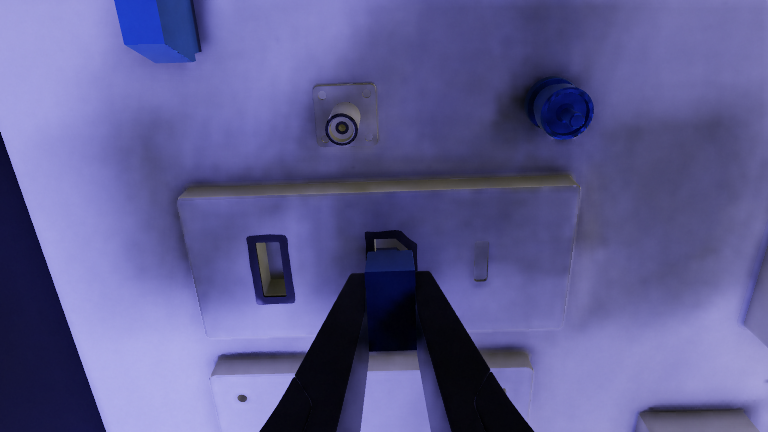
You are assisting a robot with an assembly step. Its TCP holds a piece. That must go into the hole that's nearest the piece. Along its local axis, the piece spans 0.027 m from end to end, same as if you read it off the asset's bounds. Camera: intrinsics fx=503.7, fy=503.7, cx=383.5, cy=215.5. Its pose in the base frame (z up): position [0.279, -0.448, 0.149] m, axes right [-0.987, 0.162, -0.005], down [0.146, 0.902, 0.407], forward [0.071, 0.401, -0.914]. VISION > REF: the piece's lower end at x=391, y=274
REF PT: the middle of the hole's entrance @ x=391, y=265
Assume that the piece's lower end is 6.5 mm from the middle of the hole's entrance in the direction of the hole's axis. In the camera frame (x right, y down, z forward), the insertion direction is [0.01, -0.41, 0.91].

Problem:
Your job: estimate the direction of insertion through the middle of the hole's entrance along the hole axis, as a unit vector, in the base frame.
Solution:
[0.00, 0.00, -1.00]
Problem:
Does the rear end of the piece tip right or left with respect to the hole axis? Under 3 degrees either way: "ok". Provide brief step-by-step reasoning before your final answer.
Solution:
Leading end at x=391, y=274
20 mm back along its center line: x=391, y=301
If it were straight, that would be at x=391, y=314
The difference has a component of 0.1 px left
At about 3.92 px/mm, that's 0.1 / 3.92 = 0.0 mm
Its rear end leans asin(0.0 / 20) = 0° that way
Final answer: ok
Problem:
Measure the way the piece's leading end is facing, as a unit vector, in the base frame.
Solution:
[0.03, 0.19, -0.98]
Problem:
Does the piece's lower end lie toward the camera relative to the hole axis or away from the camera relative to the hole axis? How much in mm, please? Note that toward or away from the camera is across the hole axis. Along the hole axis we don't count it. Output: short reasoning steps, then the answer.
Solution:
Leading end at x=391, y=274, hole at x=391, y=265
Gap along the axis ≈ 6.5 mm
Pushed straight in, it lands at x=390, y=263
Its miss has a component of 2.4 px toward the camera
Scale that way ≈ 2.87 px/mm
Offset = 2.4 / 2.87 = 0.8 mm
Final answer: toward, 0.8 mm
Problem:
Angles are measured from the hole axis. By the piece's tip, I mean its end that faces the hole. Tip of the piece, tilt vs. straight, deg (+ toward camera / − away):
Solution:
-11°
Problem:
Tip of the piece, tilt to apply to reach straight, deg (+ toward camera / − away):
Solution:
11°
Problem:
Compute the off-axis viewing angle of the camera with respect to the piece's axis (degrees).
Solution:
20 degrees
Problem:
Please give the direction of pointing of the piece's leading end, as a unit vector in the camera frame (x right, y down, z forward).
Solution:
[0.01, -0.23, 0.97]
